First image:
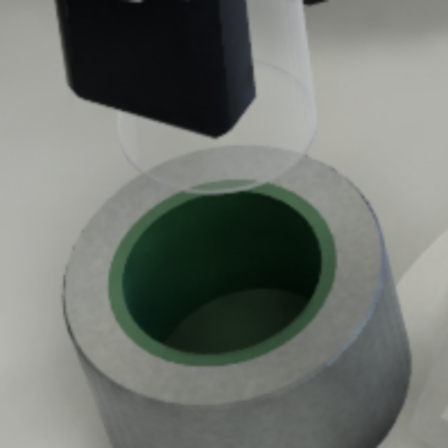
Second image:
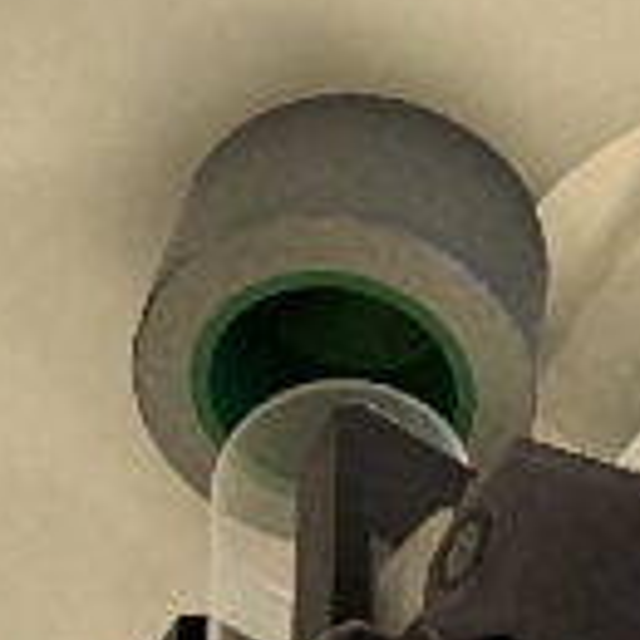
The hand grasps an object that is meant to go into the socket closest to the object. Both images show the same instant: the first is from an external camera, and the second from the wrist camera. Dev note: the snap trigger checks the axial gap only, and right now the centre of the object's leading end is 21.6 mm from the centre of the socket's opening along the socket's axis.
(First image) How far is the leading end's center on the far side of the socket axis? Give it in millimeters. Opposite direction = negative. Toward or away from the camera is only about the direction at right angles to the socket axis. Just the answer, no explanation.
4.3
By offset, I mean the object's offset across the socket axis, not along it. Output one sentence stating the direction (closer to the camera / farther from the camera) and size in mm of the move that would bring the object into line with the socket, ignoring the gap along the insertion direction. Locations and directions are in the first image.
Move it 4.3 mm closer to the camera.
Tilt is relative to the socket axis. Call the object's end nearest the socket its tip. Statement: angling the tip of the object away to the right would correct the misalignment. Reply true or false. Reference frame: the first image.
true
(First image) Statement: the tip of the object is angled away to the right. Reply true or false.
false
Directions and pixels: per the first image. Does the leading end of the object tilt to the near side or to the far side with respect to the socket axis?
near side
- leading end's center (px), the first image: [217, 126]
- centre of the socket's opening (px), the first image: [221, 271]
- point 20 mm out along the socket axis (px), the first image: [190, 172]
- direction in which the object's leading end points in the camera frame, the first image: [0.12, 0.70, 0.70]
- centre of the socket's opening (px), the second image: [331, 391]
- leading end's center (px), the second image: [343, 496]
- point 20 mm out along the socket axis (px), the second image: [301, 523]
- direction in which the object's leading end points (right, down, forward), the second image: [-0.02, -0.31, 0.95]
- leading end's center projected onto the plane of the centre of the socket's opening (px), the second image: [372, 354]
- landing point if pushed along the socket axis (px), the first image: [249, 234]
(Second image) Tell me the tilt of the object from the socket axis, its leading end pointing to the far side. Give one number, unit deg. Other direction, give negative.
9
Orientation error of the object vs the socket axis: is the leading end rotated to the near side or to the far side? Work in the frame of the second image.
far side
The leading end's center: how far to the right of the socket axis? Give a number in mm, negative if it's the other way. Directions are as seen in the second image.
3.2
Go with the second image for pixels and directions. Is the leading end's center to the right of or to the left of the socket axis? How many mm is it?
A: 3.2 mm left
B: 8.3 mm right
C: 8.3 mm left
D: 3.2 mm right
D
